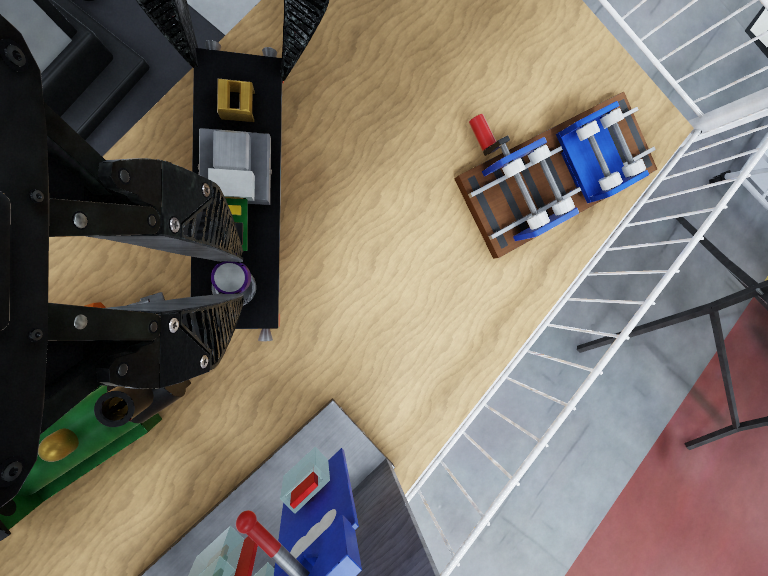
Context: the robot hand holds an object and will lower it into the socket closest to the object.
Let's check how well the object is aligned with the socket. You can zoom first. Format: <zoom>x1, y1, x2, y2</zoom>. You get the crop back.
<zoom>180, 230, 290, 340</zoom>
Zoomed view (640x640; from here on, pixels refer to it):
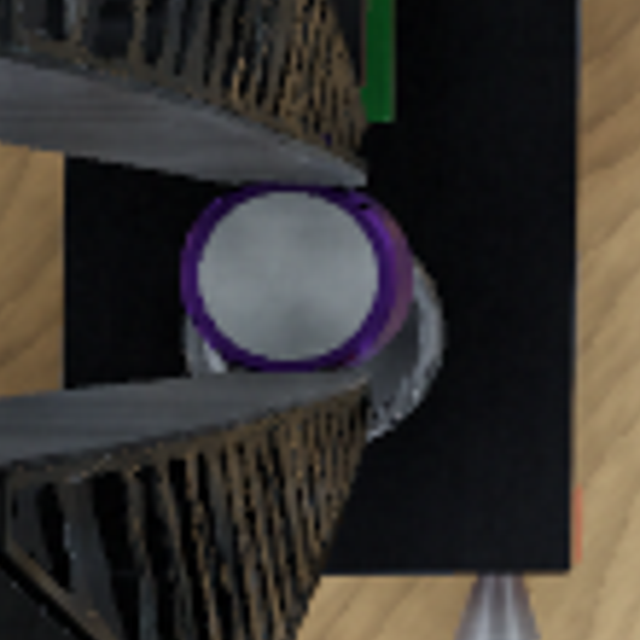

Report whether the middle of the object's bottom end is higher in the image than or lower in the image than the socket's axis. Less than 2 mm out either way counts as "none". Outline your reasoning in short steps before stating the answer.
Leading end at [311, 277], socket at [310, 332]
Gap along the axis ≈ 11.3 mm
Pushed straight in, it lands at [335, 279]
Its miss has a component of 53.2 px toward the top of the picture
Scale that way ≈ 10.43 px/mm
Offset = 53.2 / 10.43 = 5.1 mm
Answer: higher
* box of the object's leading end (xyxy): [206, 179, 414, 376]
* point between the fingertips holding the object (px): [313, 276]
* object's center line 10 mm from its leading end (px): [288, 276]
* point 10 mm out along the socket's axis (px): [288, 333]
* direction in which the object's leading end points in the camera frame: [-0.18, -0.01, 0.98]
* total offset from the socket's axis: 5.6 mm
